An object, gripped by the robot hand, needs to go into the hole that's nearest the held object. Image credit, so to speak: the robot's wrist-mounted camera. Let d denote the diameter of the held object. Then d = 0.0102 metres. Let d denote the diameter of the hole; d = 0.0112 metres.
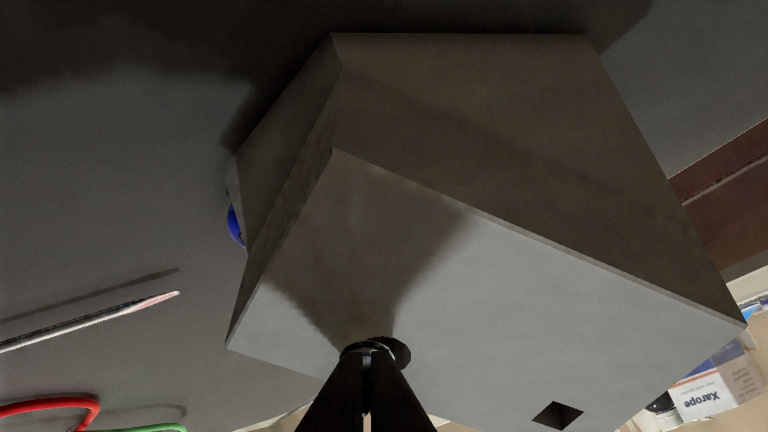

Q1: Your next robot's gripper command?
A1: Shift the object 2.7 mm to the right and 3.3 mm away from the viewer. Then guide it straight in.
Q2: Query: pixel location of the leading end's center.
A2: [367, 354]
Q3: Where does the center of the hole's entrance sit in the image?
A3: [381, 356]
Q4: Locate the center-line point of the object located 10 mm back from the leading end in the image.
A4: [364, 400]
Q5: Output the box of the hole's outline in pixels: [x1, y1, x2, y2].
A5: [352, 336, 411, 374]
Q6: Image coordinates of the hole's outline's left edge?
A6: [352, 354]
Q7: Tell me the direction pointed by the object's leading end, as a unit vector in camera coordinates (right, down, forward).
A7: [0.02, -0.62, 0.78]
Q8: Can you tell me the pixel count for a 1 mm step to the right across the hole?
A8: 5.3
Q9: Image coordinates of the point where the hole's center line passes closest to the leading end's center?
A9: [381, 366]
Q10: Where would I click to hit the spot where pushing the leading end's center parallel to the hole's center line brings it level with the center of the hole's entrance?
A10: [367, 343]
